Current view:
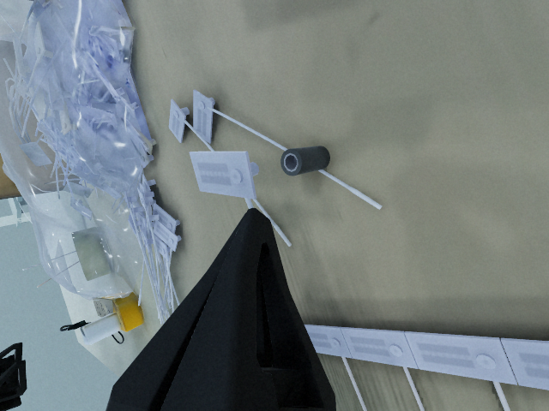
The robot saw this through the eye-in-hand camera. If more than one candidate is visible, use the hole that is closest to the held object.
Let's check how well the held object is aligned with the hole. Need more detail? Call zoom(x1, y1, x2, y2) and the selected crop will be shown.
zoom(200, 90, 310, 200)
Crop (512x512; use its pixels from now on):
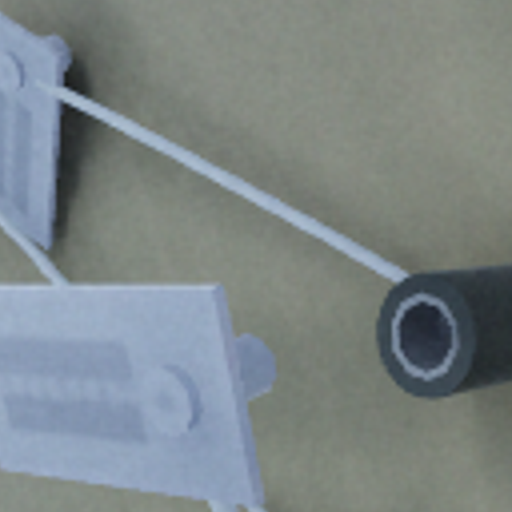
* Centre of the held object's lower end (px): (252, 364)
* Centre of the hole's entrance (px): (424, 337)
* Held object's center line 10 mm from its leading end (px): (180, 395)
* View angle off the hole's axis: 39°
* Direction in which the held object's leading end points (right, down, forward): [0.61, -0.39, 0.69]
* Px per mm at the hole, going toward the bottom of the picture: 8.9
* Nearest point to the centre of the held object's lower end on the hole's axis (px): (251, 365)
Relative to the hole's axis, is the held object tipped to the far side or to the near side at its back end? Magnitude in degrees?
Near side, 1°
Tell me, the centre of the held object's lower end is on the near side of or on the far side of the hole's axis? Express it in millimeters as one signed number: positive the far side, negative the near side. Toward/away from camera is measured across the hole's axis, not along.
-0.2
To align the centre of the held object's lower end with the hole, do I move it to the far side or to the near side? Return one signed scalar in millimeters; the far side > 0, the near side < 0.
0.2
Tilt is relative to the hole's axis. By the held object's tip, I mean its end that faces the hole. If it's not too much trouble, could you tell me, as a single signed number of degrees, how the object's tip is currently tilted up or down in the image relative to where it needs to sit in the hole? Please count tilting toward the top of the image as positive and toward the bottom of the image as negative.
+10°
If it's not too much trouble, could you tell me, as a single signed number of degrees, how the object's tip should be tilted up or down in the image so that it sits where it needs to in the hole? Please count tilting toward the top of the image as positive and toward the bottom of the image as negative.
-10°
